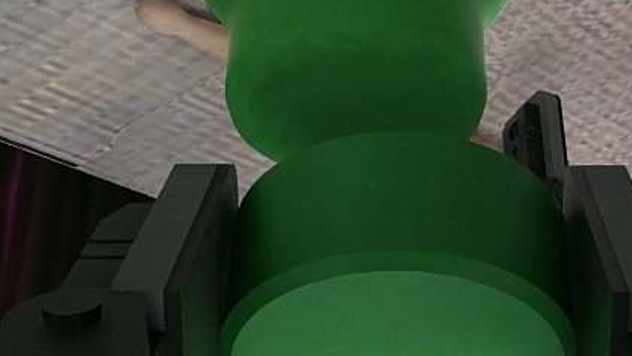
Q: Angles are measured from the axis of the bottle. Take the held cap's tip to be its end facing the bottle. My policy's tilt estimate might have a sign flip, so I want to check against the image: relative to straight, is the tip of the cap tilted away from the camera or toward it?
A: The tip is tilted away from the camera.
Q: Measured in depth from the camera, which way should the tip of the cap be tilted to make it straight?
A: Toward the camera
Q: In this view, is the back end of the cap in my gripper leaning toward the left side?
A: Yes
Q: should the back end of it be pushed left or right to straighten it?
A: right
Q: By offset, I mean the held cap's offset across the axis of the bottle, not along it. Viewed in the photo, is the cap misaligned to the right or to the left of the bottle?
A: Right
